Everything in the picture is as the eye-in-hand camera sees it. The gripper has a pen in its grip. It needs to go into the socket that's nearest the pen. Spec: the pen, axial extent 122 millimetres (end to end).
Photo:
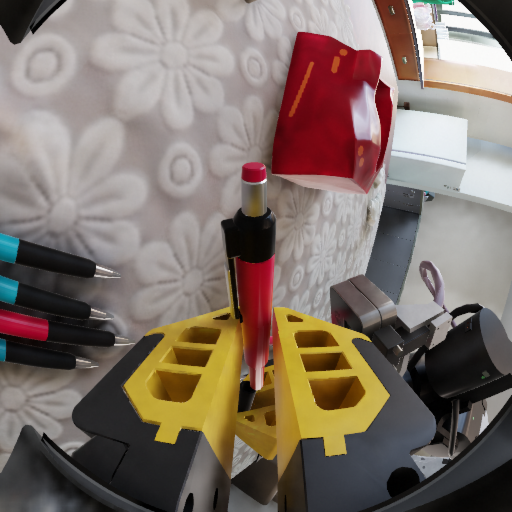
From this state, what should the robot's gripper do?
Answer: Tilt the pen's rear end 6.3° right and 21.2° to the far side, pivoting on its leading end. Move the pen 4 mm left and 2 mm to the far side. Then push it straight in.
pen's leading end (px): (256, 384)
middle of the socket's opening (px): (248, 386)
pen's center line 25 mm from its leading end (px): (256, 366)
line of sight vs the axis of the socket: 39.4°
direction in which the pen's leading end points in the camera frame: [0.01, 0.75, 0.66]
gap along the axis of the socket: 7 mm
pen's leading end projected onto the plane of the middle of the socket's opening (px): (254, 390)
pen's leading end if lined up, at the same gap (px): (250, 379)
